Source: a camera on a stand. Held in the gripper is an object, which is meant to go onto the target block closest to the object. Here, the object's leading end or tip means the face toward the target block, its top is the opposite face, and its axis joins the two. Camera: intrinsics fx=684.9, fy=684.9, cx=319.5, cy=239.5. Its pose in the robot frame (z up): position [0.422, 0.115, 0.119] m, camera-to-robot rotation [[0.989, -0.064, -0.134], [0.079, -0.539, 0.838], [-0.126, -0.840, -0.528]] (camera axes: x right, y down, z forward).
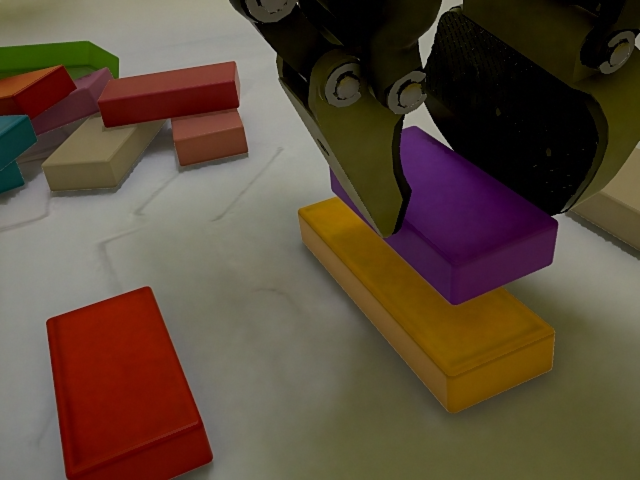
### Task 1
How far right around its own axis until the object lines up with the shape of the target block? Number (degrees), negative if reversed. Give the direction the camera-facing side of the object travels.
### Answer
-3
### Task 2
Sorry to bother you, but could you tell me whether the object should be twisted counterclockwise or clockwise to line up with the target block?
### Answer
Clockwise
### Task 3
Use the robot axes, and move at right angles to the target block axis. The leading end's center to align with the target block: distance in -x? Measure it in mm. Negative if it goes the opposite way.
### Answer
7.6
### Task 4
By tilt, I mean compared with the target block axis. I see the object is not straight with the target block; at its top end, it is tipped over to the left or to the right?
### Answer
It is tipped to the right.
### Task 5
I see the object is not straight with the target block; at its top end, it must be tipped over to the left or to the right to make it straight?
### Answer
It must be tipped to the left.
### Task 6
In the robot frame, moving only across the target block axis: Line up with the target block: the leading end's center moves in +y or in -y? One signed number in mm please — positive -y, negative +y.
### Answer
-1.7
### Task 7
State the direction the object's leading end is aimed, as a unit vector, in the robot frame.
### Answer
[-0.05, 0.07, -1.00]
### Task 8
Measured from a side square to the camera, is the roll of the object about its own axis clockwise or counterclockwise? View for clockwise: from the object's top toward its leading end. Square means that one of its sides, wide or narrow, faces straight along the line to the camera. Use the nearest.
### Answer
counterclockwise
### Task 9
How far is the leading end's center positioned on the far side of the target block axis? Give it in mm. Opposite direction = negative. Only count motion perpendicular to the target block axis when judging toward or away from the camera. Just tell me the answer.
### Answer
-1.7
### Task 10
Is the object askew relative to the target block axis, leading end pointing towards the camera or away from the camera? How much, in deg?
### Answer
4° away
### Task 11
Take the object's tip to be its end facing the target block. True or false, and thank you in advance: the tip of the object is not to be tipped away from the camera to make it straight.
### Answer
True
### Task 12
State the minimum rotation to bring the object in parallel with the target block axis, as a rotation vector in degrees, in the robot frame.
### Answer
[-4, -3, 0]
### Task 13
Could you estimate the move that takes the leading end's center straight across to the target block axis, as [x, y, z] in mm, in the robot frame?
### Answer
[-7.6, 1.7, 0.0]
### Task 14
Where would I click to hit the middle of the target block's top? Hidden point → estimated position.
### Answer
[404, 258]
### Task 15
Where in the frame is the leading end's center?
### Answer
[431, 224]
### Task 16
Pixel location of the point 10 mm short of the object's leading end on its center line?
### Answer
[432, 192]
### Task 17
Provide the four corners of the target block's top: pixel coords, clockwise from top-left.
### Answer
[294, 208], [376, 181], [560, 329], [449, 377]
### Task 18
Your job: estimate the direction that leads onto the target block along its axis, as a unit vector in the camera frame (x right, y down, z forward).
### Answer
[0.13, 0.84, 0.53]
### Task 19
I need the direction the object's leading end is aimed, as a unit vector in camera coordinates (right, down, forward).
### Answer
[0.08, 0.80, 0.59]
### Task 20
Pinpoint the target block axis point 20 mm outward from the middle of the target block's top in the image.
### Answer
[400, 195]
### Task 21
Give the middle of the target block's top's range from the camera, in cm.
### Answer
19.0 cm
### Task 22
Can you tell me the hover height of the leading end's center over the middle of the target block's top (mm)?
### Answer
11.5
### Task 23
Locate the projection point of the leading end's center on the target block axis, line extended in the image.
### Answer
[402, 223]
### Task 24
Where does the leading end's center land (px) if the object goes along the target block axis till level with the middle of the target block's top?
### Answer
[433, 260]
